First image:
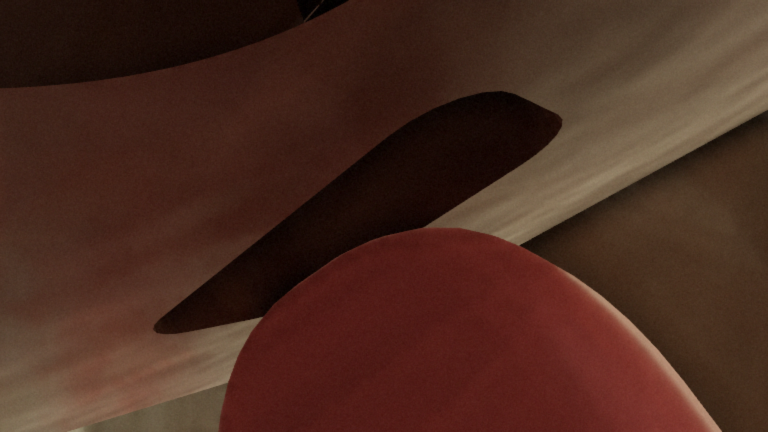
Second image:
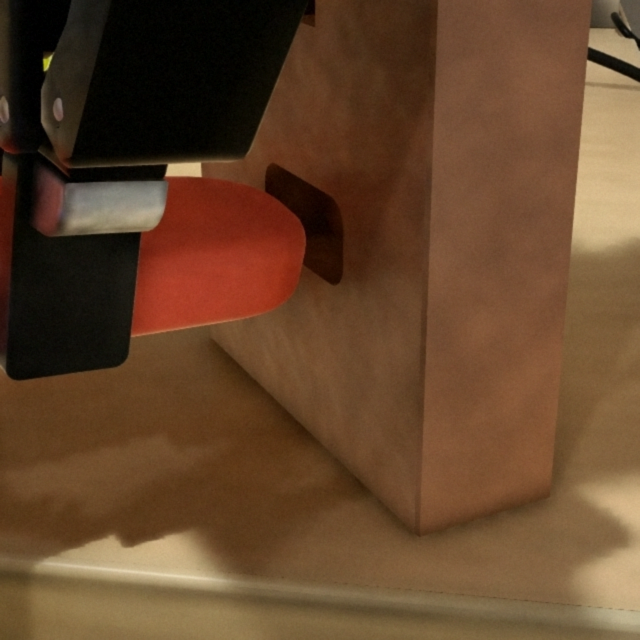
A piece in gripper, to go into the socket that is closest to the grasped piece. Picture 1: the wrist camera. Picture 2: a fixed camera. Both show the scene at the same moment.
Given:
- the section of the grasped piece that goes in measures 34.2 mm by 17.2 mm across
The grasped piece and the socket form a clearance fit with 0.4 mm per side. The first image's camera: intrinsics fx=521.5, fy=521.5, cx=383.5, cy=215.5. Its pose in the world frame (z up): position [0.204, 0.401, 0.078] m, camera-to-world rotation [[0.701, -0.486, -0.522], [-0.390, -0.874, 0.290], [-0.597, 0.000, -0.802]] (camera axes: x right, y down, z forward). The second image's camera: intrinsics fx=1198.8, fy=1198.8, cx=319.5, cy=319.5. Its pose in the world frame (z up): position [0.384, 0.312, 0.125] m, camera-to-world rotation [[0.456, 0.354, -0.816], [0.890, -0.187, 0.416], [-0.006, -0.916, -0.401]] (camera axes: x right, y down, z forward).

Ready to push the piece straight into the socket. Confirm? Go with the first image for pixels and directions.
No. Tilt the piece's back end 9.7° further from the camera, pivoting on its leading end. Twist it 10.4° anticlockwise, as seen from its back end. Move the piece 6 mm nearer to the camera. Then slide it straight in.
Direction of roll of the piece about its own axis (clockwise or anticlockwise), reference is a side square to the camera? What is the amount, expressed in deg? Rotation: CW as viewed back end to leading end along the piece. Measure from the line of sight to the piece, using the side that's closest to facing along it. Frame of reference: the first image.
anticlockwise, 27.7°
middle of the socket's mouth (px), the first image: (345, 239)
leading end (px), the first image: (360, 278)
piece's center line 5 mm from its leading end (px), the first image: (382, 330)
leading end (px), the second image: (284, 241)
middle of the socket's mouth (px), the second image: (302, 222)
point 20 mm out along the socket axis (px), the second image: (209, 238)
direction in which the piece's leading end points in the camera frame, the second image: [0.83, -0.10, 0.55]
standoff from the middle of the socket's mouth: 2 mm
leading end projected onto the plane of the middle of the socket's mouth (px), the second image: (294, 239)
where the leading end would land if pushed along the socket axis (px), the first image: (352, 257)
